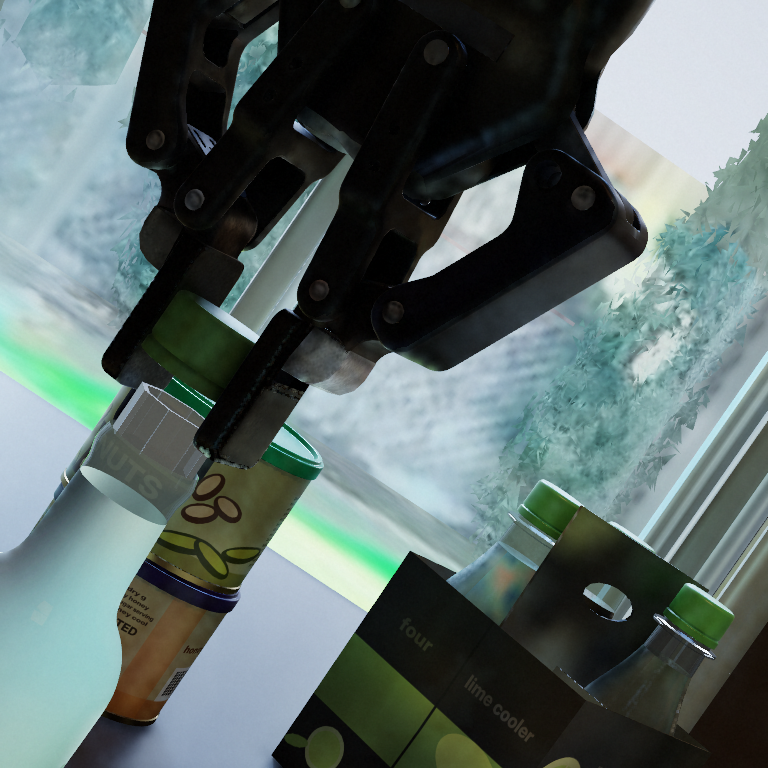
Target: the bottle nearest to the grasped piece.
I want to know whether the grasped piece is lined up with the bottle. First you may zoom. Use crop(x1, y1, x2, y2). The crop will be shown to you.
crop(70, 290, 280, 500)
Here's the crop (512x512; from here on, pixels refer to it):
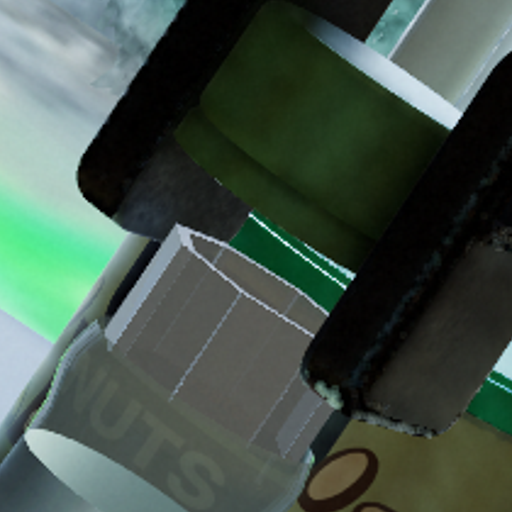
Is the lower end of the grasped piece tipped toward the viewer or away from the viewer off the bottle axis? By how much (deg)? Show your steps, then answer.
If it were straight, the grasped piece would be seen about 82° from end-on
It's seen about 83° from end-on
Its top leans 83 - 82 = 1° away from the viewer, so its lower end points toward the viewer
So: 1° toward
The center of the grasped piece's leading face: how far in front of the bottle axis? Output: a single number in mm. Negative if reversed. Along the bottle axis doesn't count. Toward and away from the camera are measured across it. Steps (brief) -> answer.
Lower end at (295, 216), bottle at (271, 291)
Gap along the axis ≈ 7.3 mm
Pushed straight on, it lands at (252, 280)
Its miss has a component of 1.3 px toward the viewer
Scale that way ≈ 1.57 px/mm
Offset = 1.3 / 1.57 = 0.8 mm
So: 0.8
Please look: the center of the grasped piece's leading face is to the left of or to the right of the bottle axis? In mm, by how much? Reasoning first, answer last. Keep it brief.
Lower end at (295, 216), bottle at (271, 291)
Gap along the axis ≈ 7.3 mm
Pushed straight on, it lands at (252, 280)
Its miss has a component of 22.7 px to the left
Scale that way ≈ 10.65 px/mm
Offset = 22.7 / 10.65 = 2.1 mm
So: 2.1 mm left
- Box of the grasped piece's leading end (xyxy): [173, 132, 415, 300]
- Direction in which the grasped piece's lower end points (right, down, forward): [-0.57, 0.82, 0.07]
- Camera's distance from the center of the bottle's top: 45.9 cm
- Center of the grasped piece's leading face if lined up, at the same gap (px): (314, 227)
